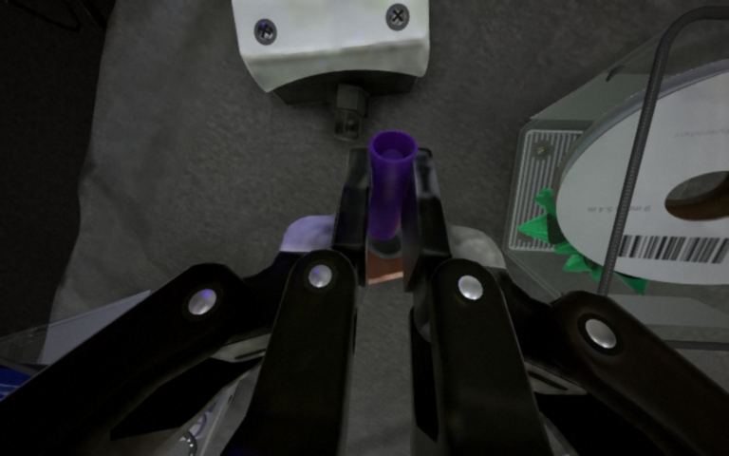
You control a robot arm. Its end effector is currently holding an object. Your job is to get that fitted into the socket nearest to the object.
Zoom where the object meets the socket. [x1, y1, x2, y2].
[310, 160, 470, 320]
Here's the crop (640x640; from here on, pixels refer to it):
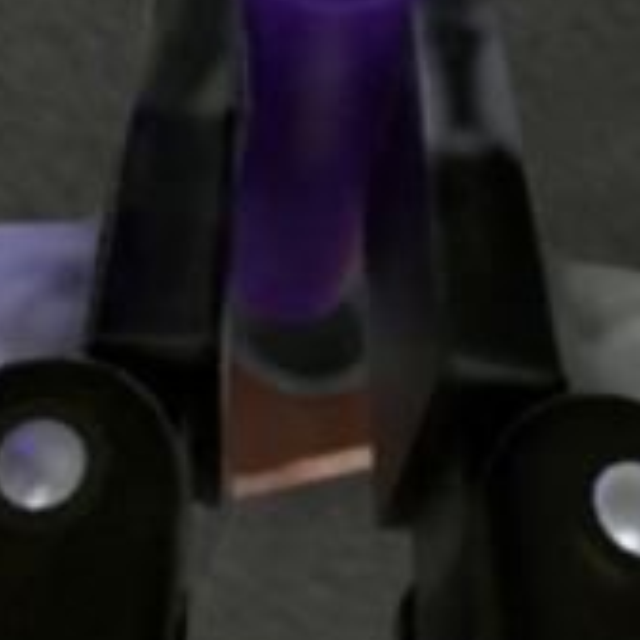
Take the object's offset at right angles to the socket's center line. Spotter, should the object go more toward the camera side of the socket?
Yes
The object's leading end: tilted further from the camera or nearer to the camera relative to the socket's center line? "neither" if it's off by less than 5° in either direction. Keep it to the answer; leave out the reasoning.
nearer
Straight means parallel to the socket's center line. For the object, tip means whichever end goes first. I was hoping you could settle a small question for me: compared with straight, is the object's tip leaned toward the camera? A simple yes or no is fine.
Yes
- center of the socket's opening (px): [310, 303]
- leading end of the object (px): [289, 269]
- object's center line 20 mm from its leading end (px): [304, 159]
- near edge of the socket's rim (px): [293, 374]
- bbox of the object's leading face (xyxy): [226, 217, 352, 324]
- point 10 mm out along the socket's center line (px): [318, 274]
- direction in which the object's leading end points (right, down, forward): [0.00, 0.51, 0.86]
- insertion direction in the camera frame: [0.01, 0.33, 0.94]
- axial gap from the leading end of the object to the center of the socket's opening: 0.004 m
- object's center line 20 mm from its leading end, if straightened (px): [303, 195]
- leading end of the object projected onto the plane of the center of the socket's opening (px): [286, 281]
